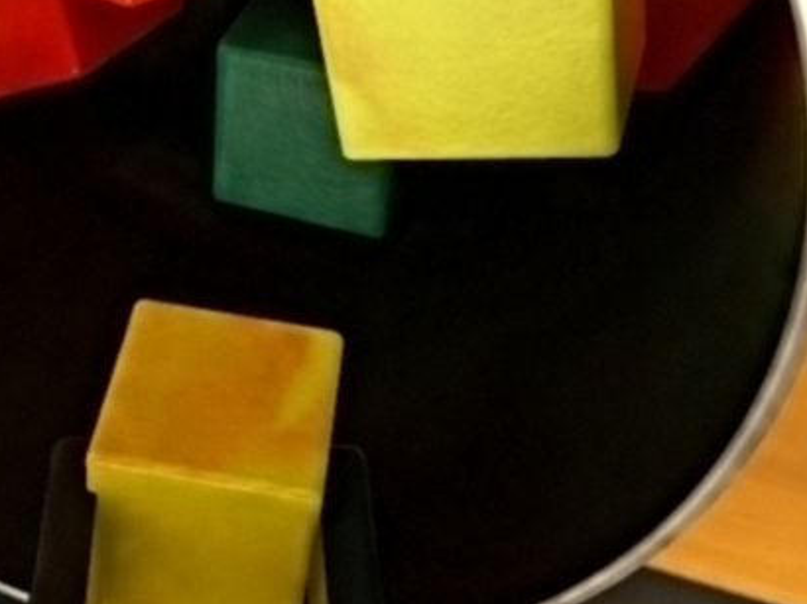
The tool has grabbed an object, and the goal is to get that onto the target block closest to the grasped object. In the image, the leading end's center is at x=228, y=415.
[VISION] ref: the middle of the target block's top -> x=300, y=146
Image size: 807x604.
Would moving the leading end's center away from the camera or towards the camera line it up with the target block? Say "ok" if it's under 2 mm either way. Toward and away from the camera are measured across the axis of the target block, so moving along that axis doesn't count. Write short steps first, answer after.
Leading end at x=228, y=415, target block at x=300, y=146
Gap along the axis ≈ 51.9 mm
Pushed straight on, it lands at x=333, y=209
Its miss has a component of 41.3 px away from the camera
Scale that way ≈ 4.75 px/mm
Offset = 41.3 / 4.75 = 8.7 mm
=> towards
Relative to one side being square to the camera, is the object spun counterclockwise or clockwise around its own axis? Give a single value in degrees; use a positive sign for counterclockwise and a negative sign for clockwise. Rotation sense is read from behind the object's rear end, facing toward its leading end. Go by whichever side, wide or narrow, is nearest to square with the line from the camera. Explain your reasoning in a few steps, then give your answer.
Across its leading end, its midline runs from x=133, y=399 to x=326, y=432
Square to the camera, that would run from x=133, y=394 to x=325, y=436
So it's rolled about 4° counterclockwise
=> 4
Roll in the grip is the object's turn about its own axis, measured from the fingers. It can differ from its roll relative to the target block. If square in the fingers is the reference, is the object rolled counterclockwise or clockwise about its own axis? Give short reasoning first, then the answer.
Across its leading end, its midline runs from x=133, y=399 to x=326, y=432
Square in the fingers, that would run from x=133, y=401 to x=327, y=430
So it's rolled about 2° clockwise
=> clockwise
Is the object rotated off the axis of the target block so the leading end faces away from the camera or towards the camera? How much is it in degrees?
away, 4°
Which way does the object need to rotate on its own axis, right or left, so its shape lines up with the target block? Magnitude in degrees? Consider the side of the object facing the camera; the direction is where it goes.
left, 2°
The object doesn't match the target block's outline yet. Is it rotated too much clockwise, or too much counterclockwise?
It's rotated too much clockwise.
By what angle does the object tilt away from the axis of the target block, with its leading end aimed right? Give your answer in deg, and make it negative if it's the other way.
-11
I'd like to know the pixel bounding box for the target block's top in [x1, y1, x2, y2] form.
[210, 43, 406, 243]
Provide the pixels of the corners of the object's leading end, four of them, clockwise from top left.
x=135, y=294, x=346, y=327, x=310, y=521, x=130, y=489
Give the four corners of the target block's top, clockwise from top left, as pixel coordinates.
x=214, y=43, x=406, y=81, x=382, y=243, x=210, y=201
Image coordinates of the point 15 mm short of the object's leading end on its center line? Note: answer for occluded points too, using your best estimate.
x=211, y=495
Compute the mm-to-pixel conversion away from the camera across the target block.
4.9
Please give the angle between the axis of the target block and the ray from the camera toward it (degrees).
37°
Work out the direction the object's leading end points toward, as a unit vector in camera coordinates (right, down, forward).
[0.20, -0.66, 0.72]
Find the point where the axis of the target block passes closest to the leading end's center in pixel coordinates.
x=186, y=345
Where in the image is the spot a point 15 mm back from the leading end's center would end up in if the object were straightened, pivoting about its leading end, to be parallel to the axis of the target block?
x=190, y=491
